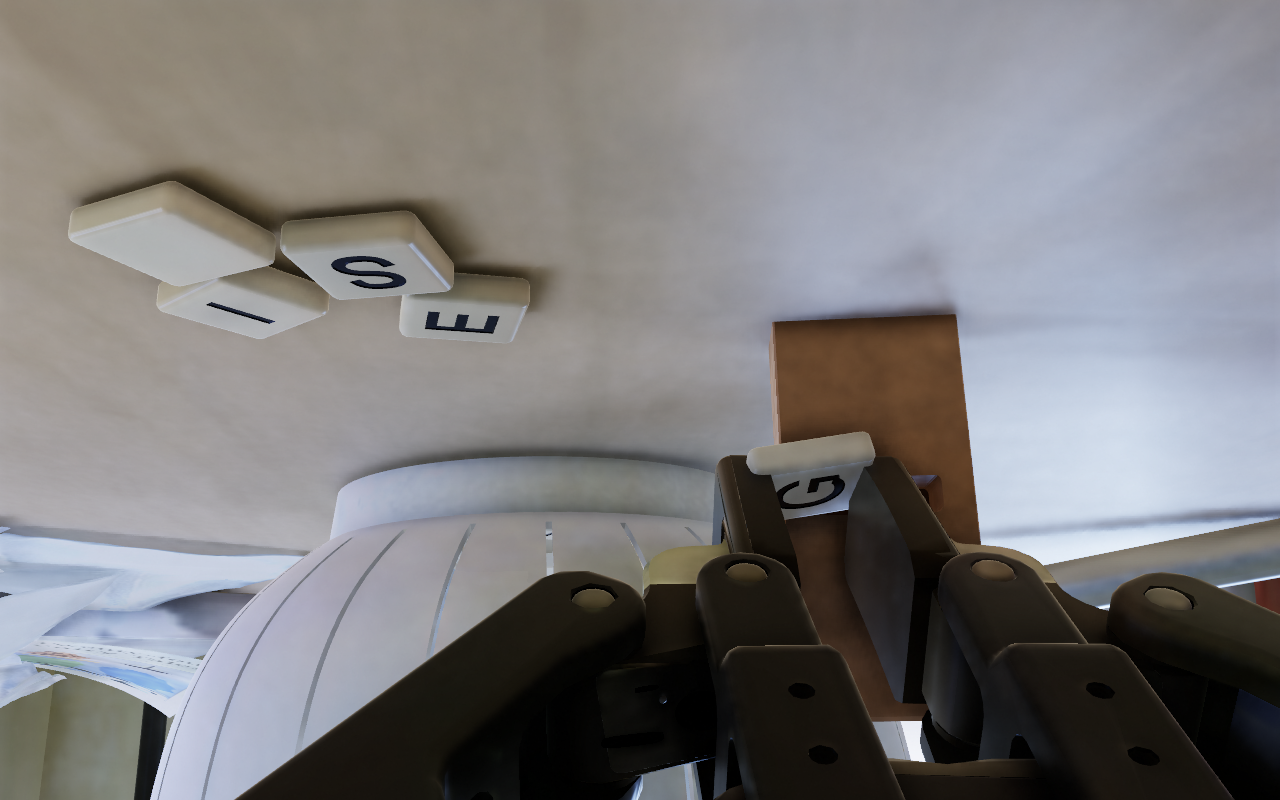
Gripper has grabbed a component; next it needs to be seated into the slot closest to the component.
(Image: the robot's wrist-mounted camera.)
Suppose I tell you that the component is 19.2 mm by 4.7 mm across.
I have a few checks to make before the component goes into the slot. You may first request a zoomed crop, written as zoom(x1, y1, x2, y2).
zoom(590, 270, 1080, 760)
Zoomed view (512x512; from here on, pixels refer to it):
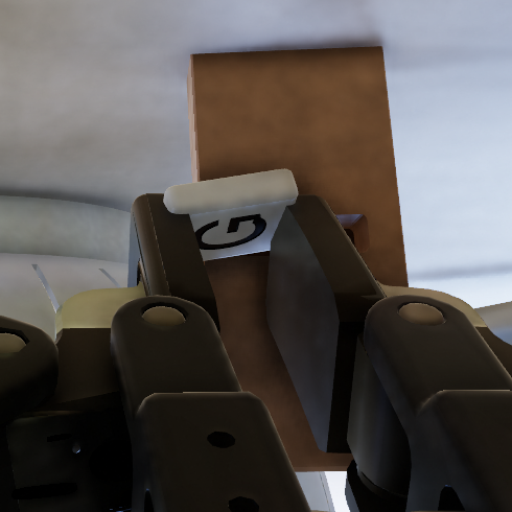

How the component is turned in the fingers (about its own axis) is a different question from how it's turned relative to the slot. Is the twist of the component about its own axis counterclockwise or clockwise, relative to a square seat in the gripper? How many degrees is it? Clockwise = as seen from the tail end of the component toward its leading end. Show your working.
Across its leading end, its midline runs from (158, 256) to (276, 237)
Square in the fingers, that would run from (156, 247) to (277, 246)
So it's rolled about 9° counterclockwise
Answer: 9° counterclockwise

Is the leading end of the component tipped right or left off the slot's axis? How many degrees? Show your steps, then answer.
Leading end at (217, 247)
10 mm back along its center line: (225, 218)
If it were straight, that would be at (222, 234)
The difference has a component of 3.7 px right
At about 6.72 px/mm, that's 3.7 / 6.72 = 0.6 mm
Its tail end leans asin(0.6 / 10) = 3° that way, so its leading end points left
Answer: 3° left

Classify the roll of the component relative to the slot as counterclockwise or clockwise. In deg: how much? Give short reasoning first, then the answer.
Across its leading end, its midline runs from (158, 256) to (276, 237)
Matched to the slot, that would run from (156, 248) to (277, 246)
So it's rolled about 9° counterclockwise
Answer: 9° counterclockwise

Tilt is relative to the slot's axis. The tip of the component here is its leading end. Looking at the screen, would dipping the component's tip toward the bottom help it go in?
No

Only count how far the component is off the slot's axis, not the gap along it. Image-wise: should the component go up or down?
Up

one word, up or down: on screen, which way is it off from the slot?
down
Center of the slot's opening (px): (303, 235)
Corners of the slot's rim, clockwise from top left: (236, 218), (366, 213), (370, 252), (239, 256)
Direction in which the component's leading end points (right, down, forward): [0.01, 0.52, 0.85]

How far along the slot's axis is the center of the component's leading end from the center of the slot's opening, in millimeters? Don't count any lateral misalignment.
Unclear when looking along the axis: roughly 0 to 7 mm. A side view would help.
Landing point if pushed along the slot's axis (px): (216, 250)
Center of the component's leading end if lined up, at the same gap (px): (305, 231)
